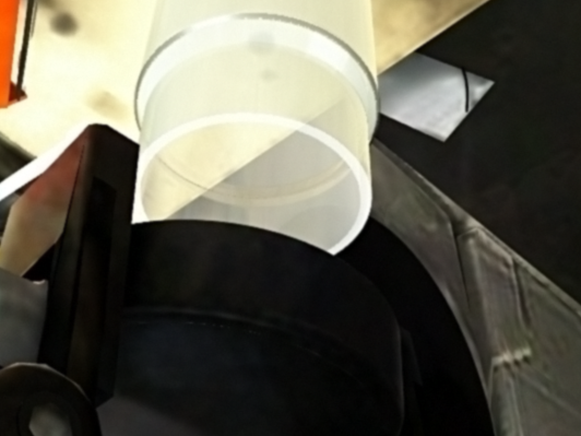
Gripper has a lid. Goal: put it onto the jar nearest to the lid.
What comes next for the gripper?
Move the lid 4.1 mm right and 6.3 mm to the far side. Then guide it straight on.
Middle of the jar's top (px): (249,203)
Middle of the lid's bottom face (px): (210,338)
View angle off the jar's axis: 48.6 degrees
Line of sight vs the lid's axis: 58.5 degrees
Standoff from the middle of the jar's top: 30.9 mm
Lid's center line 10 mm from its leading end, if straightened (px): (204,404)
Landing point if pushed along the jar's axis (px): (226,175)
